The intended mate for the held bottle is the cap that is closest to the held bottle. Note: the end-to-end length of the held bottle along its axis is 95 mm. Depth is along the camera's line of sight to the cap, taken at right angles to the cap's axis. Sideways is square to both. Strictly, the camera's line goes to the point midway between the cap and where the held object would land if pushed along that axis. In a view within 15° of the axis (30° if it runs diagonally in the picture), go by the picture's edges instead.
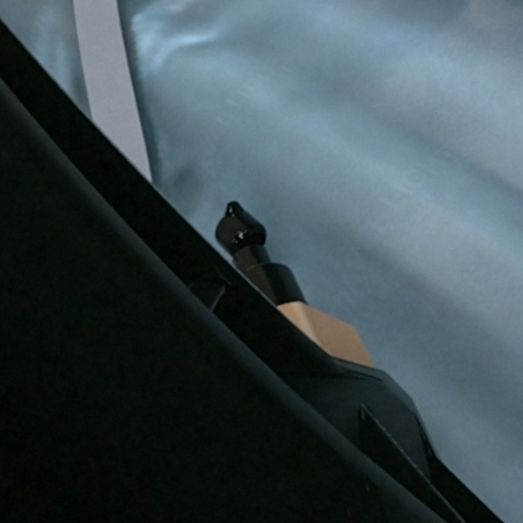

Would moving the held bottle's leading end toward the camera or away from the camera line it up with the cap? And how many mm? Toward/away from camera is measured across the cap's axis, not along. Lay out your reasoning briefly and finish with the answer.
Leading end at [250, 258], cap at [252, 246]
Gap along the axis ≈ 9.6 mm
Pushed straight in, it lands at [231, 239]
Its miss has a component of 19.7 px toward the camera
Scale that way ≈ 1.83 px/mm
Offset = 19.7 / 1.83 = 10.8 mm
So: Away, 10.8 mm
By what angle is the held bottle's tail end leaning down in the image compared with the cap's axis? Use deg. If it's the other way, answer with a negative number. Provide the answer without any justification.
18
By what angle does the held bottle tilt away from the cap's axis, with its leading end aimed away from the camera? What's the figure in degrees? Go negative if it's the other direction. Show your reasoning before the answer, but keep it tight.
Leading end at [250, 258]
10 mm back along its center line: [260, 283]
If it were straight, that would be at [271, 278]
The difference has a component of 2.6 px toward the camera
At about 1.78 px/mm, that's 2.6 / 1.78 = 1.5 mm
Its tail end leans asin(1.5 / 10) = 9° that way, so its leading end points away from the camera
So: 9
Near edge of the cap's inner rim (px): [245, 239]
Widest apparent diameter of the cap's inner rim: 34 px
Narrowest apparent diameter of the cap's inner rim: 19 px
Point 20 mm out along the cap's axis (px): [292, 283]
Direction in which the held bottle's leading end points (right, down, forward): [-0.33, -0.65, 0.68]
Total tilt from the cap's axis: 20°
